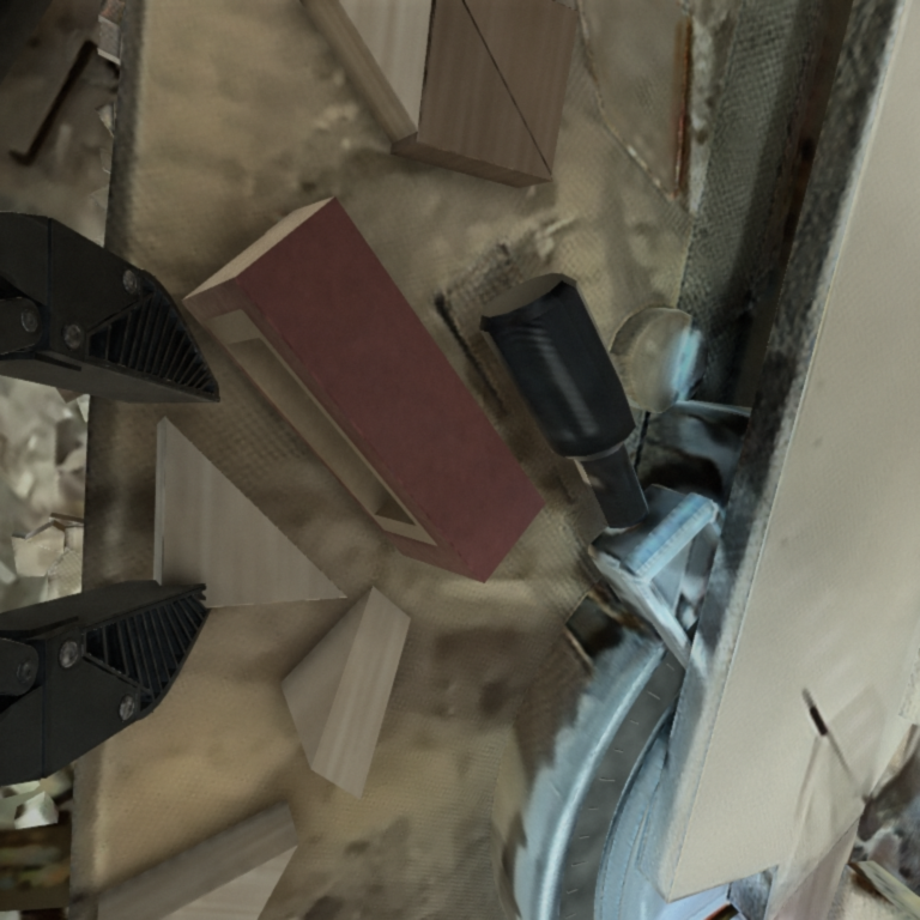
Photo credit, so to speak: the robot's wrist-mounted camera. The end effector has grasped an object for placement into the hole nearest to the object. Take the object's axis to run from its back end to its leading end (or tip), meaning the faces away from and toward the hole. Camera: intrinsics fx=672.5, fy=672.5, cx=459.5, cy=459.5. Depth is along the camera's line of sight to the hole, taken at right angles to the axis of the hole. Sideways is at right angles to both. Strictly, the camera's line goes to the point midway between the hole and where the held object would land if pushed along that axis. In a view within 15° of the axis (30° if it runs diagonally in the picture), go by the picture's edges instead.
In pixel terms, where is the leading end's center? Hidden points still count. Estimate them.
(253, 510)
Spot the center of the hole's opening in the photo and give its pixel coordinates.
(324, 438)
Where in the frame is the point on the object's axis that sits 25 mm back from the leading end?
(186, 575)
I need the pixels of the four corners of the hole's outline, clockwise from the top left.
(226, 344), (259, 337), (417, 526), (374, 514)
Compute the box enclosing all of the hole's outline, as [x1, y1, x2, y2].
[226, 337, 417, 526]
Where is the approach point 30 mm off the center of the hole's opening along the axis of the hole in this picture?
(253, 510)
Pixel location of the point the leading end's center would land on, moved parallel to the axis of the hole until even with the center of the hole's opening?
(323, 440)
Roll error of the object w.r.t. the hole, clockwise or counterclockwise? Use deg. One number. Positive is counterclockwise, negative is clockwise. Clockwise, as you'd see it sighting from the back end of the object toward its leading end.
10
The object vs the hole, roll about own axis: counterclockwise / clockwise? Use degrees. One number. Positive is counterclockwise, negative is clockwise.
10
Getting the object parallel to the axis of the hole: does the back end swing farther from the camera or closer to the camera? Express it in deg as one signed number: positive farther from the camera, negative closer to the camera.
-1
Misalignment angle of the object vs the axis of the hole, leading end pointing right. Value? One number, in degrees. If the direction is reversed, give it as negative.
1
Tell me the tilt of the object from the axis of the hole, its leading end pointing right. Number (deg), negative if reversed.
1
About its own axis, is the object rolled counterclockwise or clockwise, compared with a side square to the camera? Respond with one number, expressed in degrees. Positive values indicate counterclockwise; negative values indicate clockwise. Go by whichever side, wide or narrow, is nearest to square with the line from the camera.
-9
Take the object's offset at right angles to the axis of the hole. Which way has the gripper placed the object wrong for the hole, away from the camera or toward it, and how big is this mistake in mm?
Away from the camera, 3 mm.
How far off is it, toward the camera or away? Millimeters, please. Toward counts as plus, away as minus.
-3 mm
